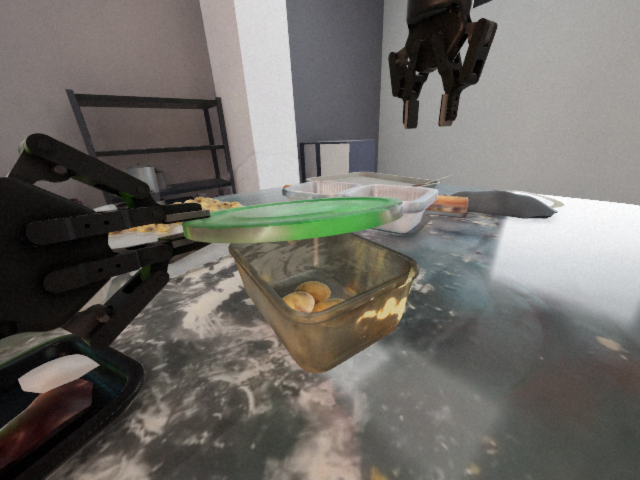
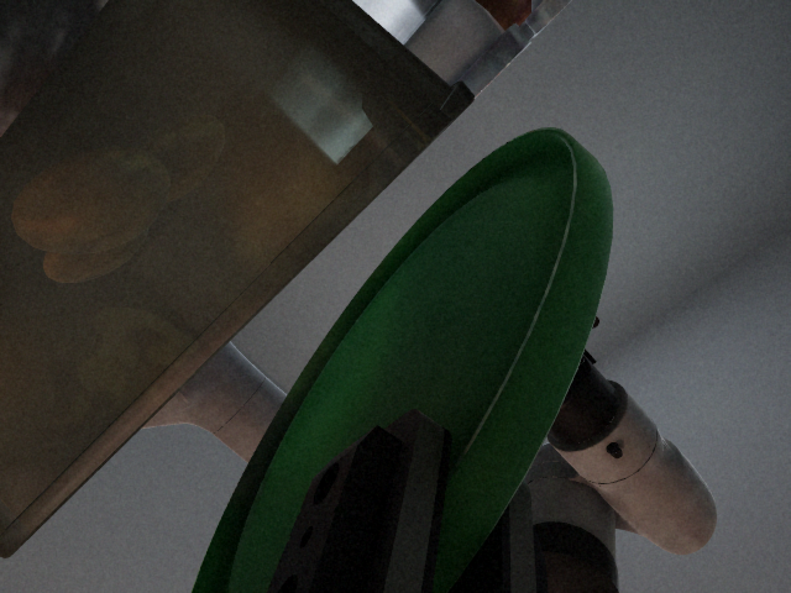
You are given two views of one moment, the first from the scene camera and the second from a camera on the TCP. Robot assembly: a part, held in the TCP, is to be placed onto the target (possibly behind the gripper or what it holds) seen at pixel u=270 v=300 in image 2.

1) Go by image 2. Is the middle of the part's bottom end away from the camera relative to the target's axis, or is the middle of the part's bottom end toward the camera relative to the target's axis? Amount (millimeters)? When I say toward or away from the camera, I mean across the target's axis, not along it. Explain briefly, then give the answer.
Image 2: leading end at x=355, y=358, target at x=270, y=300
Image 1: leading end at x=297, y=218, target at x=312, y=252
Let g be the gap along the axis, d the offset away from image 2's camera, and s the offset downward in image 2
s ≈ -5.6 mm
In image 2 it looks 35.8 mm out along the axis: 1.0 g = 35.8
In image 1 it looks -13.2 mm across the axis (right is positive): 0.99 d + 0.17 s = -13.2
Solving: g = 35.8 mm, d = -12.4 mm
So: Toward, 12.4 mm
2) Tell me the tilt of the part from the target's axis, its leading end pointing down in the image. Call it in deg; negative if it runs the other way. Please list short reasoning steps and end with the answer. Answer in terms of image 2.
Leading end at x=355, y=358
10 mm back along its center line: x=377, y=373
If it were straight, that would be at x=374, y=377
The difference has a component of 4.6 px up in the image
At about 2.78 px/mm, that's 4.6 / 2.78 = 1.7 mm
Its back end leans asin(1.7 / 10) = 10° that way, so its leading end points down in the image
So: 10
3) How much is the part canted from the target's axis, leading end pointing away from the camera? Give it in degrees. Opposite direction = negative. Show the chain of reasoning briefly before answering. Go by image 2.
Leading end at x=355, y=358
10 mm back along its center line: x=377, y=373
If it were straight, that would be at x=374, y=377
The difference has a component of 0.0 px toward the camera
At about 0.78 px/mm, that's 0.0 / 0.78 = 0.0 mm
Its back end leans asin(0.0 / 10) = 0° that way
So: 0
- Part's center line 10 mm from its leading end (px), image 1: x=296, y=207
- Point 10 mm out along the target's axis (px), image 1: x=312, y=243
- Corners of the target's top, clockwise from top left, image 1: x=222, y=241, x=319, y=218, x=433, y=265, x=297, y=330
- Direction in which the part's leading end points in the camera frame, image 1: [0.08, 0.97, 0.22]
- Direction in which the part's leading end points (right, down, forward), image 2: [-0.79, -0.57, -0.21]
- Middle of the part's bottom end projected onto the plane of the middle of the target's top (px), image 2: x=282, y=289
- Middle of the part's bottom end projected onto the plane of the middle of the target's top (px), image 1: x=299, y=251
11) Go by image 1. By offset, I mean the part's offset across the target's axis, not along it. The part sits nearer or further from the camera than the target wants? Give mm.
Further, 3.7 mm.
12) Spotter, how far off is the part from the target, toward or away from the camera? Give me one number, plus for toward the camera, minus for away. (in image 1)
-3.7 mm
